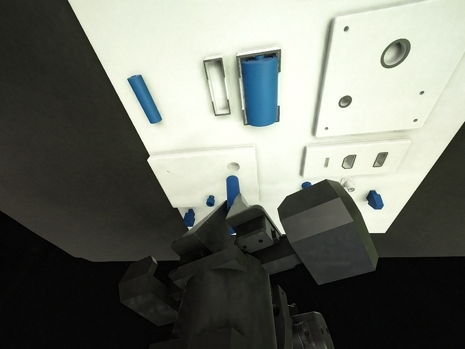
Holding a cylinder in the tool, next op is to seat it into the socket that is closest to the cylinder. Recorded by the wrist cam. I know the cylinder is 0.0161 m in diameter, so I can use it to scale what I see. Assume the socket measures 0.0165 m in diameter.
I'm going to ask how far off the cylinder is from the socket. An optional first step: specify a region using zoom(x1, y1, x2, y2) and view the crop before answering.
zoom(170, 130, 270, 230)
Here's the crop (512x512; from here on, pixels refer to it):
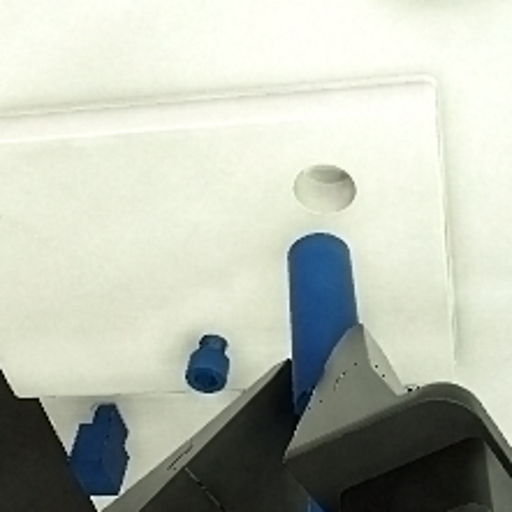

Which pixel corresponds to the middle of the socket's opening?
[324, 190]

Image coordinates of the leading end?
[318, 255]

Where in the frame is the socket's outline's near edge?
[327, 165]

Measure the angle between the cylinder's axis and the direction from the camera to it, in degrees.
42°

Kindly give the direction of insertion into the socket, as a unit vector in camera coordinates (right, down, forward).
[0.07, -0.65, 0.75]

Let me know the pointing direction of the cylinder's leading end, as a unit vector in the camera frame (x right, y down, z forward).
[-0.06, -0.64, 0.76]

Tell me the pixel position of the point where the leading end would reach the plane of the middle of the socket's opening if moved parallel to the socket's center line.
[324, 203]

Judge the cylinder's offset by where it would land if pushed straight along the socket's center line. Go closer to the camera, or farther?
Closer.

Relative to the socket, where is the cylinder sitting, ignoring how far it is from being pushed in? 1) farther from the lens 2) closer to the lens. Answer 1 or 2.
1

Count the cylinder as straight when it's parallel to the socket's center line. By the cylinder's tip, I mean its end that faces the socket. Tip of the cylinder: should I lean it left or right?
Right.

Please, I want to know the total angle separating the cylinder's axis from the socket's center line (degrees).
8°
